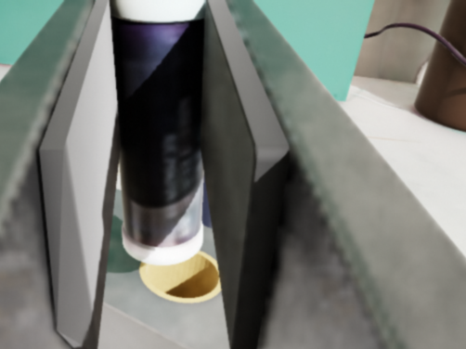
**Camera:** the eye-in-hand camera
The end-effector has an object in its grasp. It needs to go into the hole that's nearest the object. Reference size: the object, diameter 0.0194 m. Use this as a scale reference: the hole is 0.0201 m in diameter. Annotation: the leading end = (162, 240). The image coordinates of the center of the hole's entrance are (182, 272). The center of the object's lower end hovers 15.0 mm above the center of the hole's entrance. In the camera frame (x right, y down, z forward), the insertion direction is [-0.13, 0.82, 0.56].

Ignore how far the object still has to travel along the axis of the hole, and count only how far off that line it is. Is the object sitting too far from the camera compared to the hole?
No
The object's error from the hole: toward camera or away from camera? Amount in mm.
Toward camera, 7.1 mm.
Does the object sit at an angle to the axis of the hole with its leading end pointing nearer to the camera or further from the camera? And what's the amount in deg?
Further, 3 deg
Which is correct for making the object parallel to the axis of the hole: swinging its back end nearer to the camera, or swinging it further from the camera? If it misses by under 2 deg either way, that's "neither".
Further
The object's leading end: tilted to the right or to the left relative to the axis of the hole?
Right
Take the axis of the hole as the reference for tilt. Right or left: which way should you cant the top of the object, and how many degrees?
Right, 7 degrees
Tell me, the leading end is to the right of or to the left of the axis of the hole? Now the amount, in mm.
Left, 6.3 mm
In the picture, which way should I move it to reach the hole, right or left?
right
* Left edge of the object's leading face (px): (123, 237)
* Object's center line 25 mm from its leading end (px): (161, 148)
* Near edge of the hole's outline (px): (179, 297)
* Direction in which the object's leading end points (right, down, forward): [-0.01, 0.80, 0.59]
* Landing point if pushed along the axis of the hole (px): (156, 286)
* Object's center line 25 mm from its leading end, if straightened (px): (175, 147)
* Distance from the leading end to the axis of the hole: 9.5 mm
